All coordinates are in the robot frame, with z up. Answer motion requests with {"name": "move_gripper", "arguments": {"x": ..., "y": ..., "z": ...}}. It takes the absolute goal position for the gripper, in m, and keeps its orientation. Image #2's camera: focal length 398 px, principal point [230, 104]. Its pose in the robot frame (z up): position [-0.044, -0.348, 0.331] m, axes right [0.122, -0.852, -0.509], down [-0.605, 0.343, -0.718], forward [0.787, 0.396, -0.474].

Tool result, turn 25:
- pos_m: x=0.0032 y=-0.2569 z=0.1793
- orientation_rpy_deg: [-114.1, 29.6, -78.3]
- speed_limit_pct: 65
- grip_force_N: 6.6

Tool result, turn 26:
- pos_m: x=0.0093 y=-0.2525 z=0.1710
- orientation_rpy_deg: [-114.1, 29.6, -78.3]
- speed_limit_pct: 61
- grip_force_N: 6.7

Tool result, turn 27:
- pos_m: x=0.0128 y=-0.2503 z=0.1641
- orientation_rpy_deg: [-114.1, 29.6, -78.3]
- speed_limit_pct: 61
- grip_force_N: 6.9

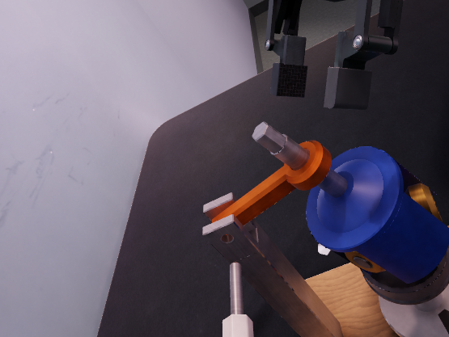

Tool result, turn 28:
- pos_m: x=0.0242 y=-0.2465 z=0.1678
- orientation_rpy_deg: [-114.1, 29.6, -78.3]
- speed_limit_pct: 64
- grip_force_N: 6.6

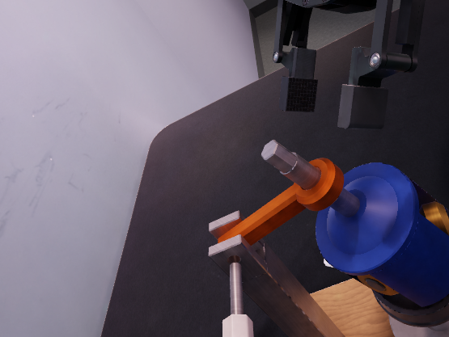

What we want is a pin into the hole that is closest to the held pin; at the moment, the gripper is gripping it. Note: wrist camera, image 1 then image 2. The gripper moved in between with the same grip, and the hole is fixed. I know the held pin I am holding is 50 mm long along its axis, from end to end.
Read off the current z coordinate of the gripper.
0.1678 m

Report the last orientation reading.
[-114.1, 29.6, -78.3]

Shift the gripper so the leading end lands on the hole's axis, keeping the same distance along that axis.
{"name": "move_gripper", "arguments": {"x": 0.0241, "y": -0.2458, "z": 0.1676}}
